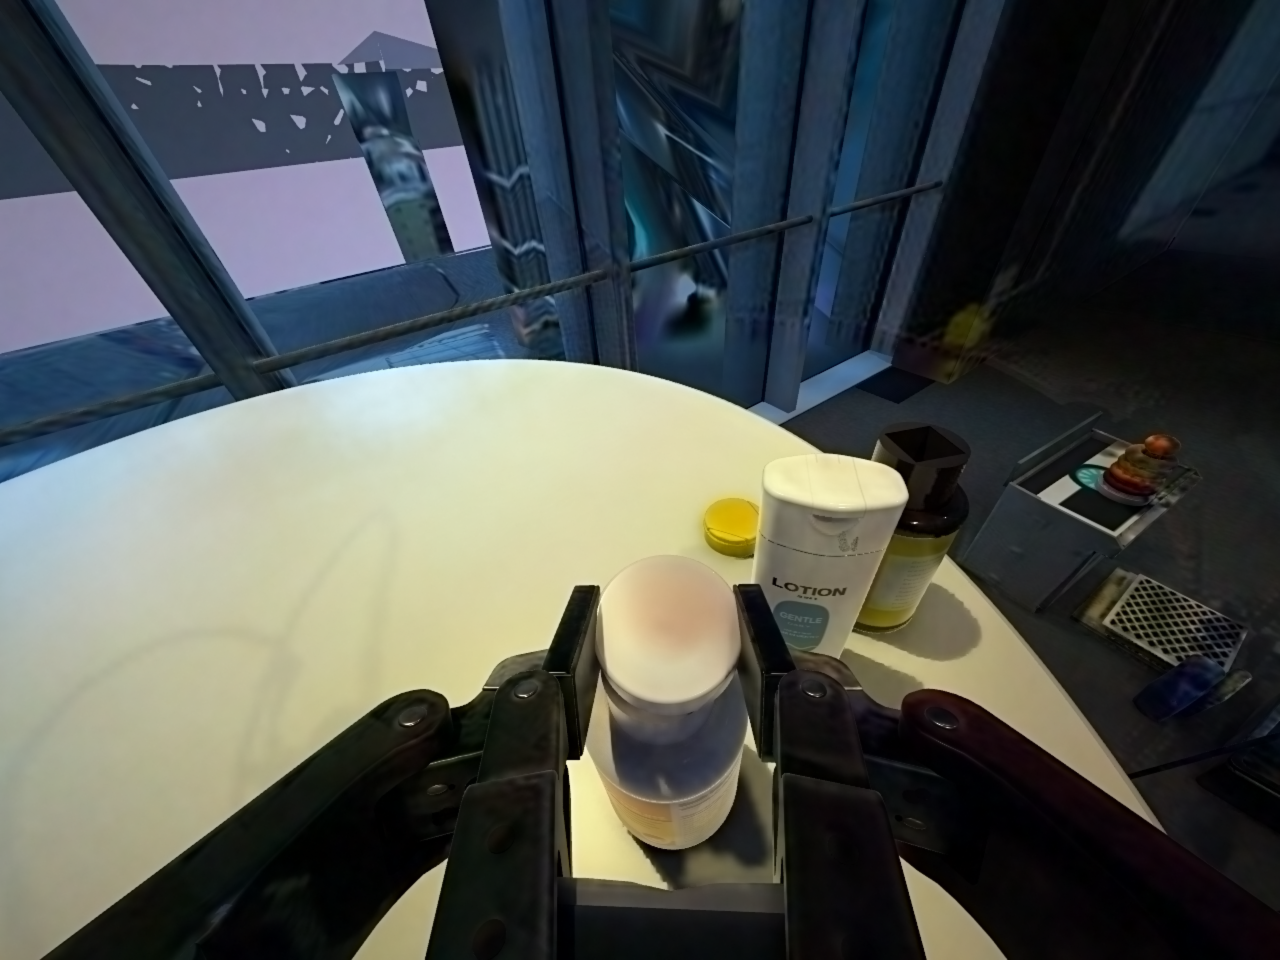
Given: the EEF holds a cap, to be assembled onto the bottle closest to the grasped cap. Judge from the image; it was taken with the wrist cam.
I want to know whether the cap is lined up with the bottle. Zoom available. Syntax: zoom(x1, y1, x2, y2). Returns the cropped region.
zoom(590, 550, 820, 780)
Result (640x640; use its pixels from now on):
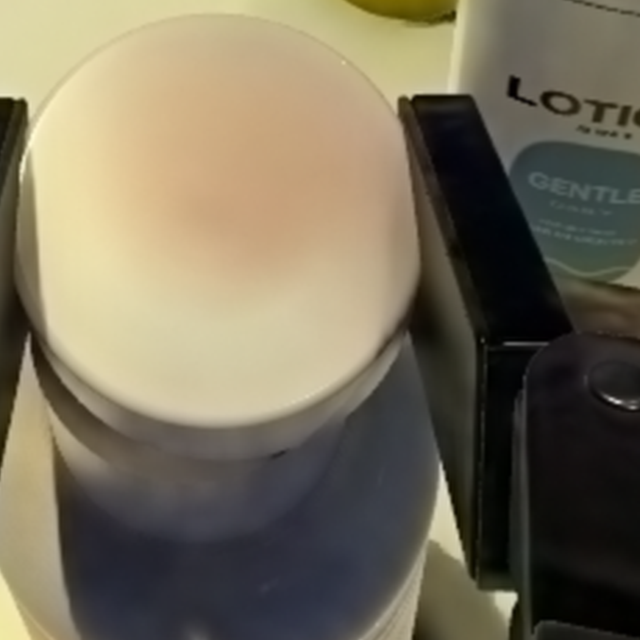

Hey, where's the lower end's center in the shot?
(217,242)

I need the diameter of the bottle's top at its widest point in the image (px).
323

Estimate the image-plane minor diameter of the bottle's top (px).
308

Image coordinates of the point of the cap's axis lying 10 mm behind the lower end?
(213,204)

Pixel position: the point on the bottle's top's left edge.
(28,326)

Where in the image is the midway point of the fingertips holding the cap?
(212,180)

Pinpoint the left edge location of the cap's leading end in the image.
(21,262)

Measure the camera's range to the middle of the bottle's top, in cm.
14.1 cm

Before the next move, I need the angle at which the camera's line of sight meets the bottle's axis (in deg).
28

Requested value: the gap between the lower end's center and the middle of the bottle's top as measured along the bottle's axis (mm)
13

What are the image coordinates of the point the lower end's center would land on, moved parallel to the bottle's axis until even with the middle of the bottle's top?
(222,306)

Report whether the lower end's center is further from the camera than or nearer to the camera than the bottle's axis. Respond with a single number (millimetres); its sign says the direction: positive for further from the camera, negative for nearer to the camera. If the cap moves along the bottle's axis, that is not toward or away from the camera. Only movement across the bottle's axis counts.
0

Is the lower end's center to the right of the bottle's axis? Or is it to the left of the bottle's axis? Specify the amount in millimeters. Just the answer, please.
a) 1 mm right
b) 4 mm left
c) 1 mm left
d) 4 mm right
d

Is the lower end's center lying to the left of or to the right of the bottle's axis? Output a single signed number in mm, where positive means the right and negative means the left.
4

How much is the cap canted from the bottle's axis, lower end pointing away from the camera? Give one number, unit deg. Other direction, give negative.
11

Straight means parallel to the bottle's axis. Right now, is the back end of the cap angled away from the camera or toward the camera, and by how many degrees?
Toward the camera, 11 degrees
